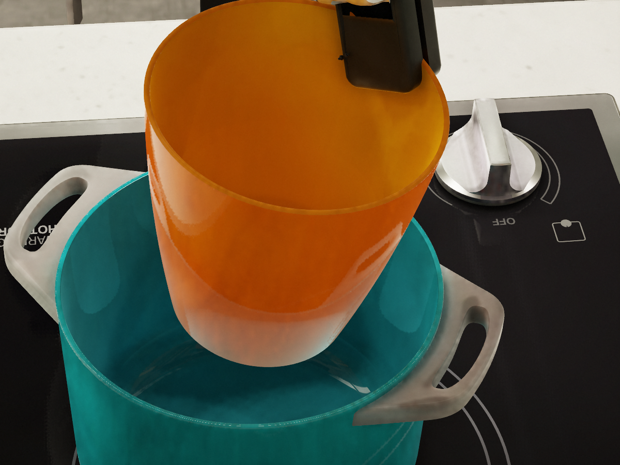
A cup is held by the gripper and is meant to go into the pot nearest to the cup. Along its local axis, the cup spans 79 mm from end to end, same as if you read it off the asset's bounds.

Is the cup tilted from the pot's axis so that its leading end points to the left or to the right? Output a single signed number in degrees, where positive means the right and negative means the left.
-6.4
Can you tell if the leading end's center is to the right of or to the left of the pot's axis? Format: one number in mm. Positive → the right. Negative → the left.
2.9
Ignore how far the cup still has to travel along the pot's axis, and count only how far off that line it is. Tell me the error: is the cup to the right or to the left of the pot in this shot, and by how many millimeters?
To the right, 2.9 millimeters
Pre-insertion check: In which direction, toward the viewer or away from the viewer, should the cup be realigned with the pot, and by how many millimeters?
Away from the viewer, 13.5 mm
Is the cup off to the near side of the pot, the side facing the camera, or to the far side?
near
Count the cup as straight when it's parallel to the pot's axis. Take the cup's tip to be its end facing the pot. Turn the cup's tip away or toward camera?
toward
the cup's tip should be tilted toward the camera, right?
yes
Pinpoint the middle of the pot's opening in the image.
[249, 278]
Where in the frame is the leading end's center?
[259, 298]
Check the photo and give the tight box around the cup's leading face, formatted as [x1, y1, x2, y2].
[170, 231, 347, 369]
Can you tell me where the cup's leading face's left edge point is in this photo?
[170, 290]
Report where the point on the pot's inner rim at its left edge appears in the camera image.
[59, 275]
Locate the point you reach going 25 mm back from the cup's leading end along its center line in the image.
[270, 240]
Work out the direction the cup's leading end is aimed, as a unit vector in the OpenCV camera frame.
[-0.14, 0.66, 0.74]
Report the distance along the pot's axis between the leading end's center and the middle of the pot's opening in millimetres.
5.7 mm
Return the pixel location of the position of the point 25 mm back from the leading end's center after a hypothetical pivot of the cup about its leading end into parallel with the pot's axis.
[260, 234]
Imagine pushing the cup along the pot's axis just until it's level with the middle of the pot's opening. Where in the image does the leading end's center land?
[259, 312]
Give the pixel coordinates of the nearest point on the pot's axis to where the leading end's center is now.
[249, 264]
